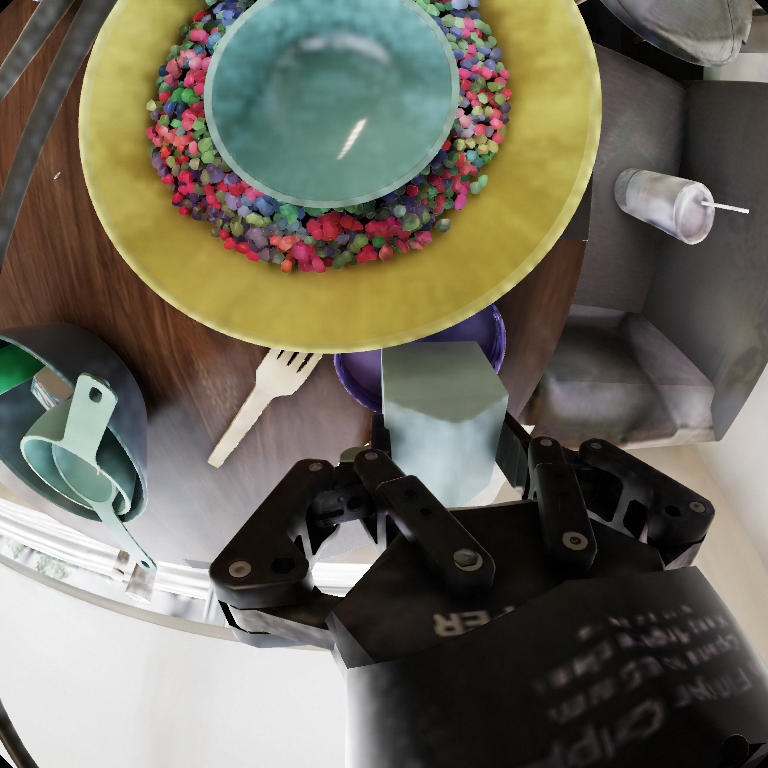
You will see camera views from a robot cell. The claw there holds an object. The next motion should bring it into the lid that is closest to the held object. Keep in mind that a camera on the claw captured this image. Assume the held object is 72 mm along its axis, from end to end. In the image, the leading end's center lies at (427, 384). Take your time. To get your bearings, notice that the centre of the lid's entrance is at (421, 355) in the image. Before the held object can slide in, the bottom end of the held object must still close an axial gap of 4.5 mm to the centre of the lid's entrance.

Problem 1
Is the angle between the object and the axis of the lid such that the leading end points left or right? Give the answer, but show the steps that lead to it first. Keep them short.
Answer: Leading end at (427, 384)
50 mm back along its center line: (443, 440)
If it were straight, that would be at (440, 451)
The difference has a component of 4.4 px right
At about 2.25 px/mm, that's 4.4 / 2.25 = 2.0 mm
Its rear end leans asin(2.0 / 50) = 2° that way, so its leading end points left
Final answer: Left
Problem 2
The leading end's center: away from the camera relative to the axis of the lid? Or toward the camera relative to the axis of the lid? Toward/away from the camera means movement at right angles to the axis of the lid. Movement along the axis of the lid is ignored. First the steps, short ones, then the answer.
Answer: Leading end at (427, 384), lid at (421, 355)
Gap along the axis ≈ 4.5 mm
Pushed straight in, it lands at (426, 379)
Its miss has a component of 24.6 px away from the camera
Scale that way ≈ 1.49 px/mm
Offset = 24.6 / 1.49 = 16.5 mm
Final answer: Away
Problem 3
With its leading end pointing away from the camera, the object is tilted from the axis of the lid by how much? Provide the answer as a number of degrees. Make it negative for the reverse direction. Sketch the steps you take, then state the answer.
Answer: If it were straight, the object would be seen about 38° from end-on
It's seen about 31° from end-on
Its rear end leans 38 - 31 = 7° toward the camera, so its leading end points away from the camera
Final answer: 7
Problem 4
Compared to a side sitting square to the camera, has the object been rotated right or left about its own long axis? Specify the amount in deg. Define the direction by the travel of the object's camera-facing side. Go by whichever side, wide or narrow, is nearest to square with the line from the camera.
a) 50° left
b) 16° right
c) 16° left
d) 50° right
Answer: b
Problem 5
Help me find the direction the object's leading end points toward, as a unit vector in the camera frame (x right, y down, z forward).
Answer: [-0.04, -0.49, 0.87]
